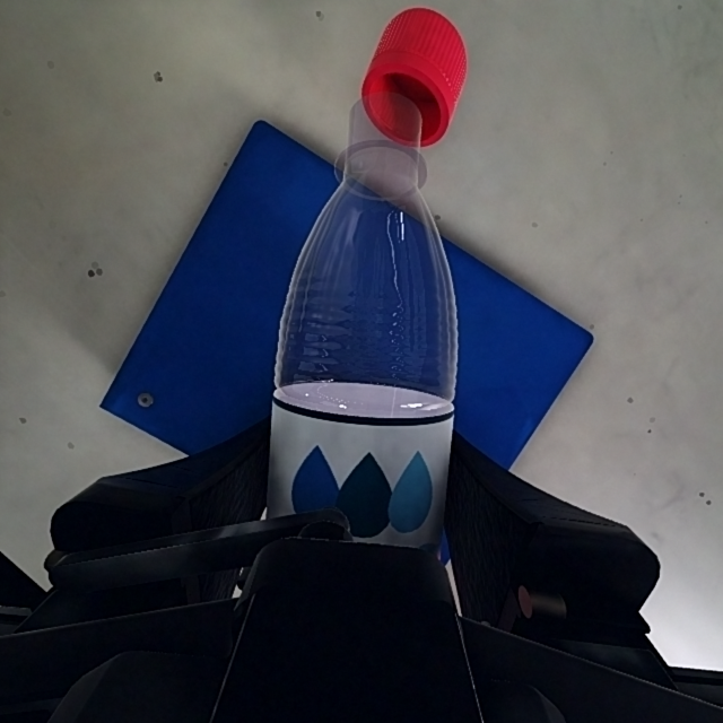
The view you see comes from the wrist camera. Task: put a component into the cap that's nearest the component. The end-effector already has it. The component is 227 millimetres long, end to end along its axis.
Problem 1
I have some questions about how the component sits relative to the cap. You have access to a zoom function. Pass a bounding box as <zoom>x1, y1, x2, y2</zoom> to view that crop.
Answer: <zoom>220, 20, 590, 390</zoom>
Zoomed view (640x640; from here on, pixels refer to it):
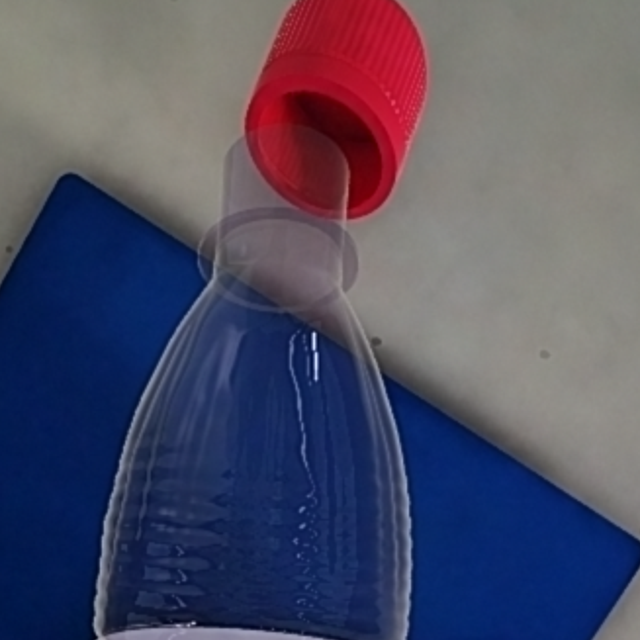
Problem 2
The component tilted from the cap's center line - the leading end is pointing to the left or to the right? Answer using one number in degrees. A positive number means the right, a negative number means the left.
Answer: -17
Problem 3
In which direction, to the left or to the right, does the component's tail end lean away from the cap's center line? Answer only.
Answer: right
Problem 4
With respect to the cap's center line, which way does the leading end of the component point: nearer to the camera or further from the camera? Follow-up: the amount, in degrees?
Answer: further, 4°
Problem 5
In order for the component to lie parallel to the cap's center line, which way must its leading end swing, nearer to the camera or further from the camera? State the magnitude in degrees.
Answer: nearer, 4°
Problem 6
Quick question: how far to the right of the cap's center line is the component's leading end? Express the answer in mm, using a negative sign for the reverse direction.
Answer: -5
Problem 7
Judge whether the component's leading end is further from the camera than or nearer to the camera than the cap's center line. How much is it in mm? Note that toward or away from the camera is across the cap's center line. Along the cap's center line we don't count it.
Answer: further, 1 mm
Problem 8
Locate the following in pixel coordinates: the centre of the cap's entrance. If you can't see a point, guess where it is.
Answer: (318, 157)
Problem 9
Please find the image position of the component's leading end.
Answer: (284, 180)
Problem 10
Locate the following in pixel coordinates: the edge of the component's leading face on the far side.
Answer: (271, 223)
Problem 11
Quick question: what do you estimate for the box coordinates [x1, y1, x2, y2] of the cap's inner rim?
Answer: [257, 90, 382, 210]
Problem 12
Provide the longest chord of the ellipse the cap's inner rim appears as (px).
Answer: 139 px
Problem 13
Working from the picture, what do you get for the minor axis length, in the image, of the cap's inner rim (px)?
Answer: 104 px
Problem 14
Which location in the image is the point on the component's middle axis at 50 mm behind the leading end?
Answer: (264, 435)
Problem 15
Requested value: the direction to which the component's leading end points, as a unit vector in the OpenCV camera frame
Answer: [0.08, -1.00, -0.05]
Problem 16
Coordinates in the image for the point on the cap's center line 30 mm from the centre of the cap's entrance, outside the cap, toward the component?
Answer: (262, 304)
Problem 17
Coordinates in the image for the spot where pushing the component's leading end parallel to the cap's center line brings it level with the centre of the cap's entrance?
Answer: (296, 149)
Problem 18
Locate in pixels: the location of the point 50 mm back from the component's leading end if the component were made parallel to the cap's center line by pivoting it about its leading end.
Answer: (194, 420)
